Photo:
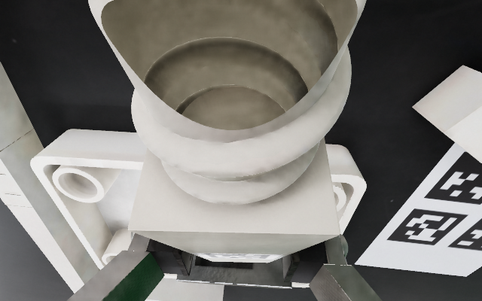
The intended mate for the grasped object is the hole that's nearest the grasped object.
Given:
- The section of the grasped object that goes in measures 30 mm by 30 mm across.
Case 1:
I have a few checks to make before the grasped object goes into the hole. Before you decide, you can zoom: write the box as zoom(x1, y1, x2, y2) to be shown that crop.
zoom(130, 50, 380, 300)
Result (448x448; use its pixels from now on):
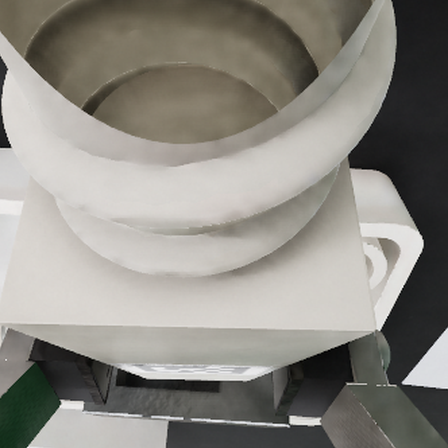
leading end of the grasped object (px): (198, 325)
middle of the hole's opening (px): (173, 333)
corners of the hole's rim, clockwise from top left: (130, 281), (224, 287), (221, 392), (115, 386)
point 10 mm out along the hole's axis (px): (171, 327)
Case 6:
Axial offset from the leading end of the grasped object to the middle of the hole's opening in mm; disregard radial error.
Hard to tell from nearly end-on: roughly 8 to 23 mm. A side view would help.
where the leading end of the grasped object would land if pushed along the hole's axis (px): (198, 332)
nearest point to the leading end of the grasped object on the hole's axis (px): (171, 326)
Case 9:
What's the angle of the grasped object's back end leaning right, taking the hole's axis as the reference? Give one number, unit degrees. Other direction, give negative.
-1
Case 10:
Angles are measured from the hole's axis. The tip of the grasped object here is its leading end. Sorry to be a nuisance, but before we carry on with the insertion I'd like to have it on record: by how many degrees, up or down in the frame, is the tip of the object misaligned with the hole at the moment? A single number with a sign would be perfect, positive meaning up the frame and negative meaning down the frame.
+4°
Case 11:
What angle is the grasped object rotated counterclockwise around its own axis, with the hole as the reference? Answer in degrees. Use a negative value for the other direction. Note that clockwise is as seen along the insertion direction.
2
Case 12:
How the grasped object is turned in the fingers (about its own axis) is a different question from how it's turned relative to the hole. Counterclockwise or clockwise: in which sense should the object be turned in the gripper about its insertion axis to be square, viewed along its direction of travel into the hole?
Clockwise
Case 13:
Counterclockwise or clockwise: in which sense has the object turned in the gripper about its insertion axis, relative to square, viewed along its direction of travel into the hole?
Counterclockwise
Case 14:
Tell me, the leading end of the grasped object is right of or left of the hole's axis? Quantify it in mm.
8.3 mm right
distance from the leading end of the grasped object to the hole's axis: 8.3 mm
